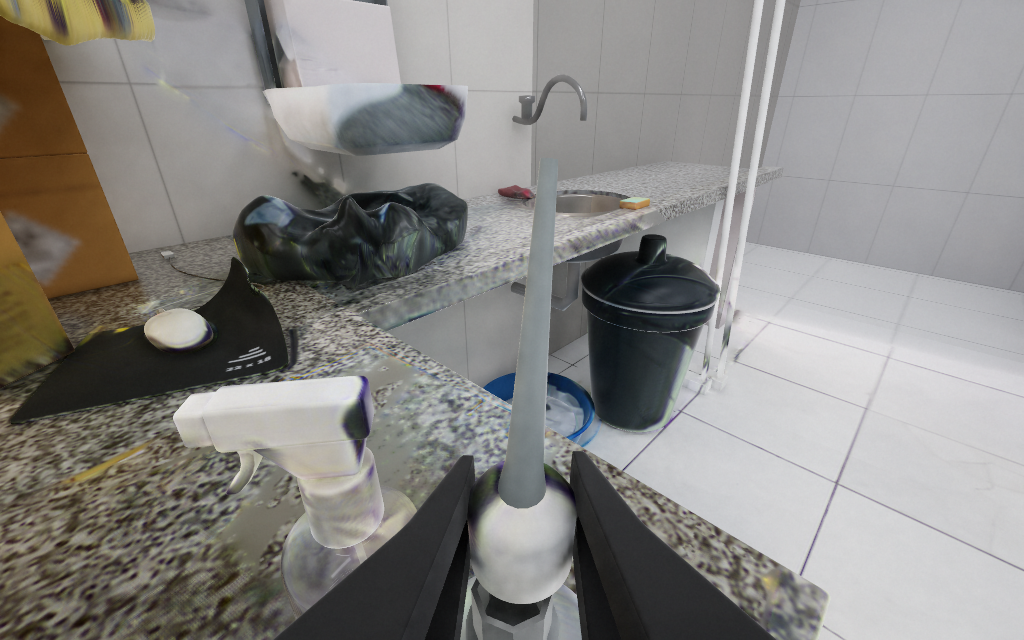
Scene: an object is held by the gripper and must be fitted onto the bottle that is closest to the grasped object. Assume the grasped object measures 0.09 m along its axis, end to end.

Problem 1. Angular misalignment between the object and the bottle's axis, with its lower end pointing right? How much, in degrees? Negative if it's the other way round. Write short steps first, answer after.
Lower end at (521, 550)
50 mm back along its center line: (523, 392)
If it were straight, that would be at (523, 382)
The difference has a component of 0.2 px right
At about 5.17 px/mm, that's 0.2 / 5.17 = 0.0 mm
Its upper end leans asin(0.0 / 50) = 0° that way
Answer: 0
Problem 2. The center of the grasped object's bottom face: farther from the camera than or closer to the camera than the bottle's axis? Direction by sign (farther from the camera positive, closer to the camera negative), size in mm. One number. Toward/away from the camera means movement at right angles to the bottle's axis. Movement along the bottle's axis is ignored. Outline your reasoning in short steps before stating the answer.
Lower end at (521, 550), bottle at (512, 588)
Gap along the axis ≈ 6.4 mm
Pushed straight on, it lands at (521, 567)
Its miss has a component of 20.9 px farther from the camera
Scale that way ≈ 3.9 px/mm
Offset = 20.9 / 3.9 = 5.4 mm
Answer: 5.4
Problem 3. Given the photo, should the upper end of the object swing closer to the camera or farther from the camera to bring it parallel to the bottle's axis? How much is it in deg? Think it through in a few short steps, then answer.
If it were straight, the object would be seen about 36° from end-on
It's seen about 32° from end-on
Its upper end leans 36 - 32 = 4° closer to the camera, so its lower end points farther from the camera
Answer: Farther, 4°
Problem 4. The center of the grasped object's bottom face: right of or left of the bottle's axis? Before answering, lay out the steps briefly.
Lower end at (521, 550), bottle at (512, 588)
Gap along the axis ≈ 6.4 mm
Pushed straight on, it lands at (521, 567)
Its miss has a component of 8.7 px right
Scale that way ≈ 4.02 px/mm
Offset = 8.7 / 4.02 = 2.2 mm
Answer: Right
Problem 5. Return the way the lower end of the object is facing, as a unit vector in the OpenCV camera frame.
[0.00, 0.86, 0.50]
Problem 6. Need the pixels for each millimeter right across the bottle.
4.1
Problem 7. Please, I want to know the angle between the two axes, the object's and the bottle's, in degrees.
4°
